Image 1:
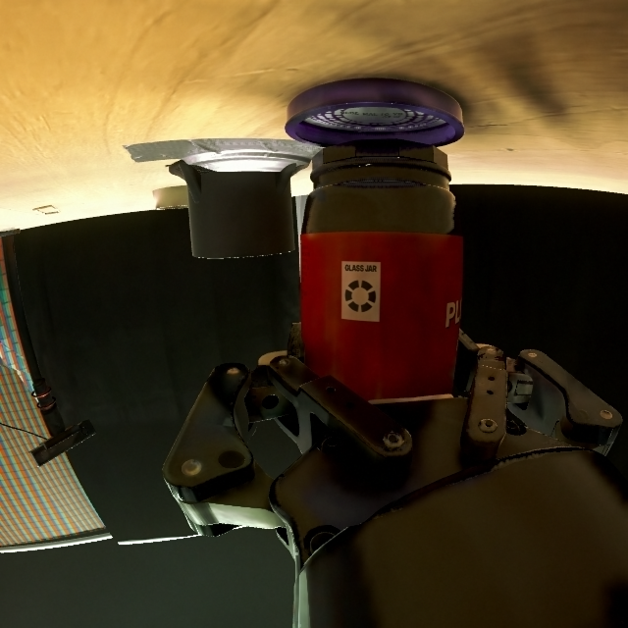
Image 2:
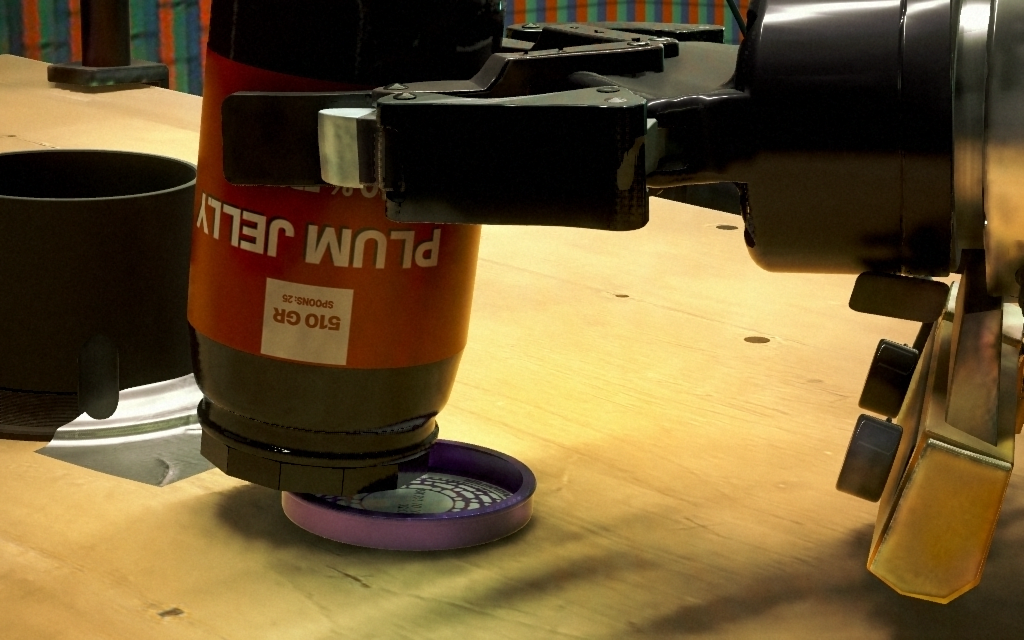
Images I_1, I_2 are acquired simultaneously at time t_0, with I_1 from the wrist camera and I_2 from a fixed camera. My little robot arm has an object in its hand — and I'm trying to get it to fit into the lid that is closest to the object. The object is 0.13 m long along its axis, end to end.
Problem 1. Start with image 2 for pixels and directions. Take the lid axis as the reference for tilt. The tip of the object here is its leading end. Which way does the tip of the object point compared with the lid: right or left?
Left
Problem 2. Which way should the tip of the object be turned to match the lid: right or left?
Right
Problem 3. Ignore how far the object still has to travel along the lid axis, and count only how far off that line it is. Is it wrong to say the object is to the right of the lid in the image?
Yes
